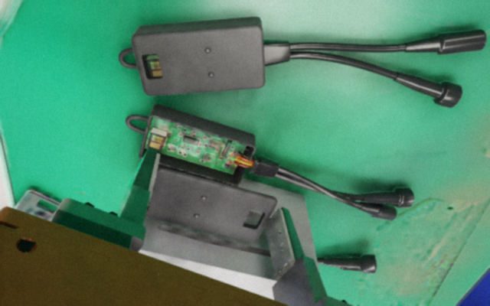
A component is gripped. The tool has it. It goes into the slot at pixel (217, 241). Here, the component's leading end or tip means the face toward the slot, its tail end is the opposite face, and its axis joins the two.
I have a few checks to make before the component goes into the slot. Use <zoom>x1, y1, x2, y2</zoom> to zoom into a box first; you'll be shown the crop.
<zoom>70, 46, 330, 306</zoom>
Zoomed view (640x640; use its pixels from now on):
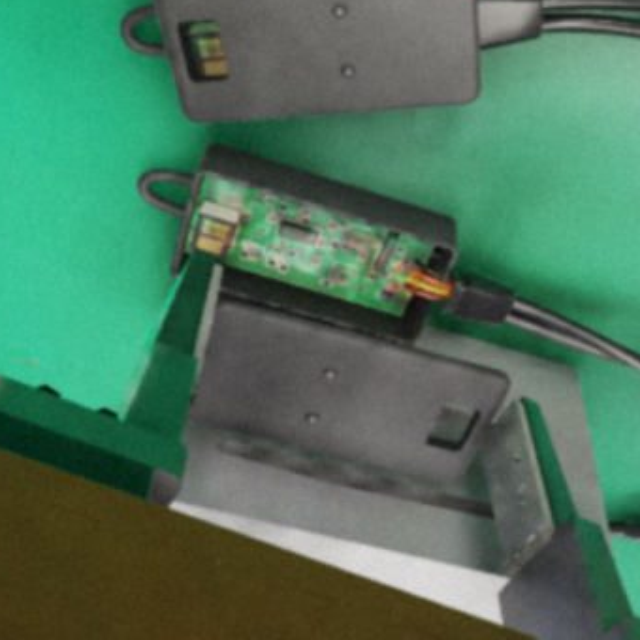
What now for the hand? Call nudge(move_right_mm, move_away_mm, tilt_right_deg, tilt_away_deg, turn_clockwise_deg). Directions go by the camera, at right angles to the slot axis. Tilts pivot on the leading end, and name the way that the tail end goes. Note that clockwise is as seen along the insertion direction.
nudge(12.1, -0.3, 1, -3, 0)
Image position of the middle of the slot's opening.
(364, 482)
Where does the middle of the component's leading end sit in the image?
(320, 452)
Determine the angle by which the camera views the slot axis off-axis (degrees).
43°
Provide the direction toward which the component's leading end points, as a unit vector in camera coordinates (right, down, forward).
[-0.35, 0.79, 0.51]
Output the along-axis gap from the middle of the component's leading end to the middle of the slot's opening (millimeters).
2.6 mm
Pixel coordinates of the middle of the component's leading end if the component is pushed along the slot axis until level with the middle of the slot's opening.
(317, 459)
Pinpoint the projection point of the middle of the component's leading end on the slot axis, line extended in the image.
(367, 475)
